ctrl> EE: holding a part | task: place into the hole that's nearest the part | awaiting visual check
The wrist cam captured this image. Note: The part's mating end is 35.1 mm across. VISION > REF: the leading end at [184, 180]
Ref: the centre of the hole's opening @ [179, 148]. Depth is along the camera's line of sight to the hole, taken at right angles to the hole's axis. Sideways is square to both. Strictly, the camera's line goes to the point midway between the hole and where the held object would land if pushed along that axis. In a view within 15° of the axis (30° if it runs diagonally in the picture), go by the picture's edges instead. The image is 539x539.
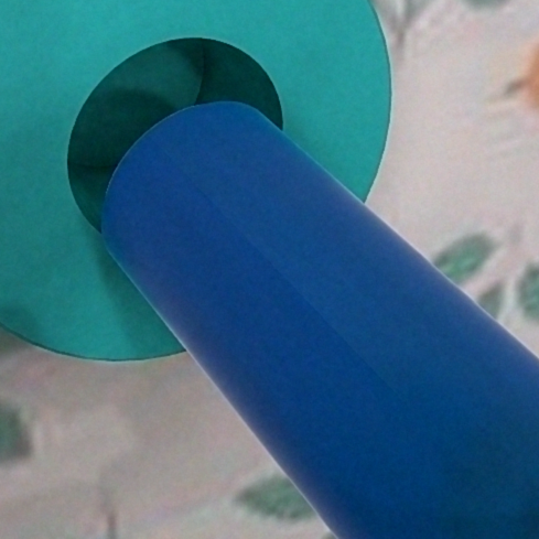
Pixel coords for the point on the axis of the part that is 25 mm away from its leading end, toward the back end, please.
[269, 270]

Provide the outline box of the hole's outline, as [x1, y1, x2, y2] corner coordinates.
[67, 37, 282, 251]

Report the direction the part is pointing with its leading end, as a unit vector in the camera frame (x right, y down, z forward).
[-0.58, -0.52, 0.63]

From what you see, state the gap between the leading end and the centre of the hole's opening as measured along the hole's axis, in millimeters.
7

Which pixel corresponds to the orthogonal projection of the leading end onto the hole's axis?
[195, 164]

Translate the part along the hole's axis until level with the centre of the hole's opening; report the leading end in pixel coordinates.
[169, 163]

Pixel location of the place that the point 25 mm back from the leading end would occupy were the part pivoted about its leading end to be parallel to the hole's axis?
[245, 250]

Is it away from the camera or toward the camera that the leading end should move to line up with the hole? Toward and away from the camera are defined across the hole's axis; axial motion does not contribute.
toward

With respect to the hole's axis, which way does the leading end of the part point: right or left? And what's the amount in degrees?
1.5 deg left

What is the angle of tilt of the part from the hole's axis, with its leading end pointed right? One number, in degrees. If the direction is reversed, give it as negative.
-1.5

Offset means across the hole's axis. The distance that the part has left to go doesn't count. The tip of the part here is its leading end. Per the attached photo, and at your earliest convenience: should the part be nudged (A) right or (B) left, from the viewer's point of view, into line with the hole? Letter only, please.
A

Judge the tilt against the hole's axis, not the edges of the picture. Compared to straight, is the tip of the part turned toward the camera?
Yes

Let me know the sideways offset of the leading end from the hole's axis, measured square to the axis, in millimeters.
3
